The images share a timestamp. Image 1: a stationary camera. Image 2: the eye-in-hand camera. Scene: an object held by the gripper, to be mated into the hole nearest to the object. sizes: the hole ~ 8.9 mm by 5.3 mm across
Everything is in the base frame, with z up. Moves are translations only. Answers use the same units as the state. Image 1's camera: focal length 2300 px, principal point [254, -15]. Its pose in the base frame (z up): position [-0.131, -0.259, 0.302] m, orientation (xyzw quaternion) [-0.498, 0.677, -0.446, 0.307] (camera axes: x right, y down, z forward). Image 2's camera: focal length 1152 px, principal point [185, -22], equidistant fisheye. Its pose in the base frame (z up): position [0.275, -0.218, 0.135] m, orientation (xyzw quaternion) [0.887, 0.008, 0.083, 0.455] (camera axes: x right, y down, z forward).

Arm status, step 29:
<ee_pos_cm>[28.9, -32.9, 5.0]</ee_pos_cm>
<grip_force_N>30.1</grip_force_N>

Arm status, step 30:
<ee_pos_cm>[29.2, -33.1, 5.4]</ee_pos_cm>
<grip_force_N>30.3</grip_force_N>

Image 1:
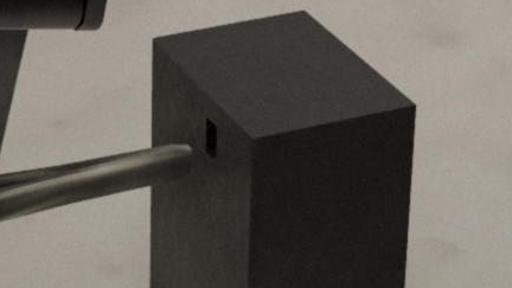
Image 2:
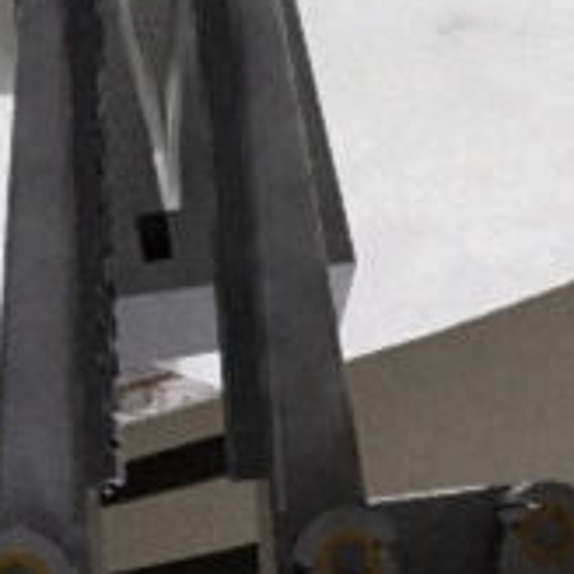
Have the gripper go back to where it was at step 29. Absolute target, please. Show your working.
Now at [29.2, -33.1, 5.4]
Move by [-0.3, 0.2, -0.4]
x: 29.2 - 0.3 = 28.9
y: -33.1 + 0.2 = -32.9
z: 5.4 - 0.4 = 5.0
So: [28.9, -32.9, 5.0]
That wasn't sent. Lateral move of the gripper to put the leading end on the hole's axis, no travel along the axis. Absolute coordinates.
[28.8, -33.2, 6.0]
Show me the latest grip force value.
30.3 N
